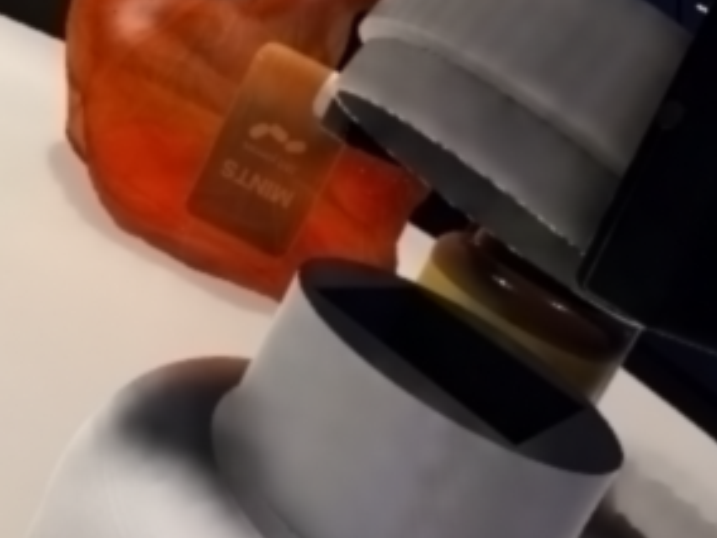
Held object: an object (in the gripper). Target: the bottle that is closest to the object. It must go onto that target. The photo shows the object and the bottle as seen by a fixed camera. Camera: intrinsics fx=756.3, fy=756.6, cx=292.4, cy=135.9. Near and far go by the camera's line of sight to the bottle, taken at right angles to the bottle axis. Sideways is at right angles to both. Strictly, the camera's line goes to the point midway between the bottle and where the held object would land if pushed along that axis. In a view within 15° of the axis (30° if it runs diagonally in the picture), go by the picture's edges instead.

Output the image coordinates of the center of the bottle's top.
(454, 348)
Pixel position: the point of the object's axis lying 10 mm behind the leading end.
(541, 122)
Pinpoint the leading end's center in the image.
(477, 203)
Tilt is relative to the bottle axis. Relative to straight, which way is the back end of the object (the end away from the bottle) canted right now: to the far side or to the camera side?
Far side
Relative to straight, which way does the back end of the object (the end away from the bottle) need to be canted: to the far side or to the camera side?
Camera side
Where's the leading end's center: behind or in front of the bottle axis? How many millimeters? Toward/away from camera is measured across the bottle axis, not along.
4 mm behind
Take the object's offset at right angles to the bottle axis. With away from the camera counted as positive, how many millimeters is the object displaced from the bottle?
4 mm
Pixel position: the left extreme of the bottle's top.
(305, 259)
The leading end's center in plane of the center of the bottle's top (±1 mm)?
No
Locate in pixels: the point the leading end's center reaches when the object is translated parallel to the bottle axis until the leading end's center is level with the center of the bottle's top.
(418, 312)
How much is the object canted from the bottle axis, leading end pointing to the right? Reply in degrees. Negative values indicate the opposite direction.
-9
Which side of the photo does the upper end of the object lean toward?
The right.
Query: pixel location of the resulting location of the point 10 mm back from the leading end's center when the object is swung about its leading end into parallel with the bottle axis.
(528, 110)
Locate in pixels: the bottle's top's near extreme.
(429, 408)
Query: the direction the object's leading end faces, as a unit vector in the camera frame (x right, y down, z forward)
[-0.62, 0.78, -0.03]
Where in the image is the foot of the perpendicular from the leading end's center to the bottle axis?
(519, 231)
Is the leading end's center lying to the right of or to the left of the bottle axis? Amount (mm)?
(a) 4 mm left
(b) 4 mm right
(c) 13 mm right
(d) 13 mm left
a
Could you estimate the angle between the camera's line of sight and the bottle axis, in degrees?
74
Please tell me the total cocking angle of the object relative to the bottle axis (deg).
16
